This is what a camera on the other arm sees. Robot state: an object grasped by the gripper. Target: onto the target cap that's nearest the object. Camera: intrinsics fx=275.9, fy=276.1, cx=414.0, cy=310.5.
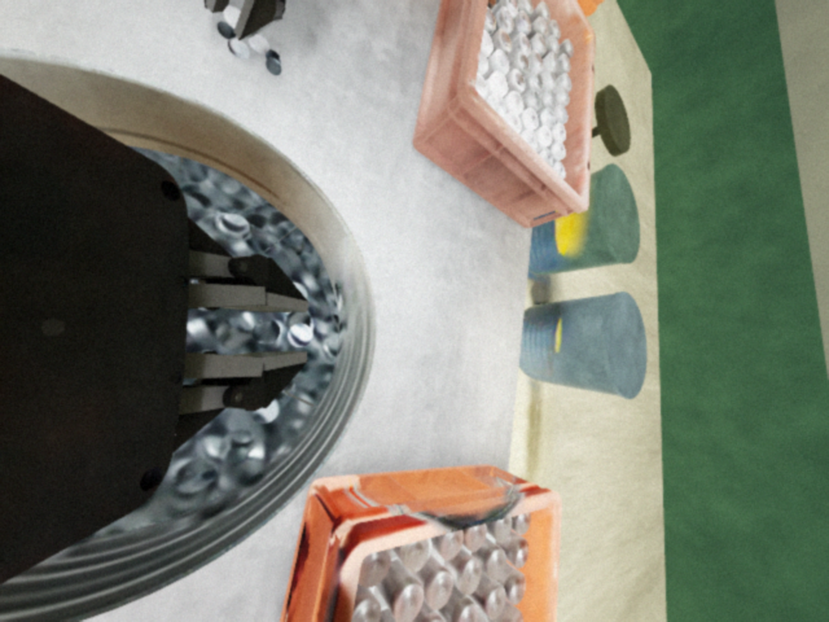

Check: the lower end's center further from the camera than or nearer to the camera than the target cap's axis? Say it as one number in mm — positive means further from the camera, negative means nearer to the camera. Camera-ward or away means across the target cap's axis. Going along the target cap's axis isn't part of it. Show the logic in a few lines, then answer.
Lower end at (235, 19), target cap at (238, 47)
Gap along the axis ≈ 22.8 mm
Pushed straight on, it lands at (234, 39)
Its miss has a component of 5.2 px further from the camera
Scale that way ≈ 0.88 px/mm
Offset = 5.2 / 0.88 = 5.9 mm
Answer: 5.9

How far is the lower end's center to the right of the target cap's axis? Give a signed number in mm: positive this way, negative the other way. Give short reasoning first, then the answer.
Lower end at (235, 19), target cap at (238, 47)
Gap along the axis ≈ 22.8 mm
Pushed straight on, it lands at (234, 39)
Its miss has a component of 5.4 px to the left
Scale that way ≈ 1.28 px/mm
Offset = 5.4 / 1.28 = 4.2 mm
Answer: -4.2

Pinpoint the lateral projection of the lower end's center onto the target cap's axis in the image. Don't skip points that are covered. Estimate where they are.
(240, 27)
